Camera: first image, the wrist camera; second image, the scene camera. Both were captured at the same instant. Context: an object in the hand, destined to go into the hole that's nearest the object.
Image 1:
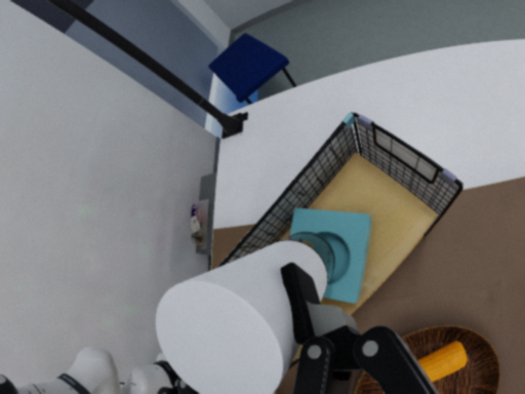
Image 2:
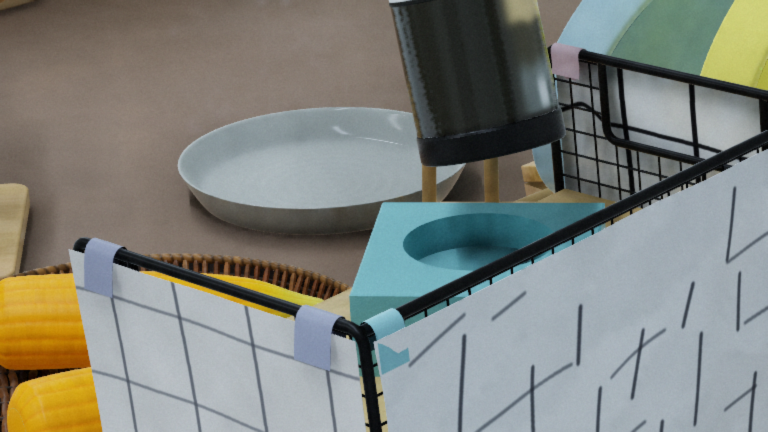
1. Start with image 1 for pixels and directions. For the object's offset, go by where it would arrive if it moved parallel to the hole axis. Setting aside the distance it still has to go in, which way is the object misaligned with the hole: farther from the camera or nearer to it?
Farther

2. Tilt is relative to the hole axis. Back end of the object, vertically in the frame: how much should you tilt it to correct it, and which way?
12.9°, up

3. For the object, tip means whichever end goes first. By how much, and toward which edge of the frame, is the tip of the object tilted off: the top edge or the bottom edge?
12.9° toward the top edge

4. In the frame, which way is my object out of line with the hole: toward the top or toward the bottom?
bottom

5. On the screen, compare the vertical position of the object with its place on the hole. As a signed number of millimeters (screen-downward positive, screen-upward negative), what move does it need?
-5.6 mm

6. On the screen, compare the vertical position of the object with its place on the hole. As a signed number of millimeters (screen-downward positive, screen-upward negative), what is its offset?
+5.6 mm

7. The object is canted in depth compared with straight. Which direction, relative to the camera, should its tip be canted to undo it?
Toward the camera

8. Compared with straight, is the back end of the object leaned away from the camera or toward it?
Toward the camera
